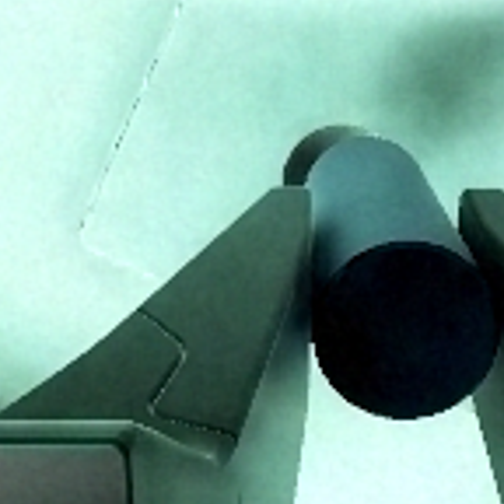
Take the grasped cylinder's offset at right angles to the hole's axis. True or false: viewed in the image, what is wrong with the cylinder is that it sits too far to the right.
True
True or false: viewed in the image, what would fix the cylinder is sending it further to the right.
False
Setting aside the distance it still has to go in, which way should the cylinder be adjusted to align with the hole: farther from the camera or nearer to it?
Farther
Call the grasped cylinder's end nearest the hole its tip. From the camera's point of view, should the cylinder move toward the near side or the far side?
Toward the far side.
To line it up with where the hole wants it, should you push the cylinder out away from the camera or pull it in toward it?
Push out
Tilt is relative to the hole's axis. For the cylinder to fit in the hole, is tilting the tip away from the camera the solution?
No
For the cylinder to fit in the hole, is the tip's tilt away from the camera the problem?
Yes
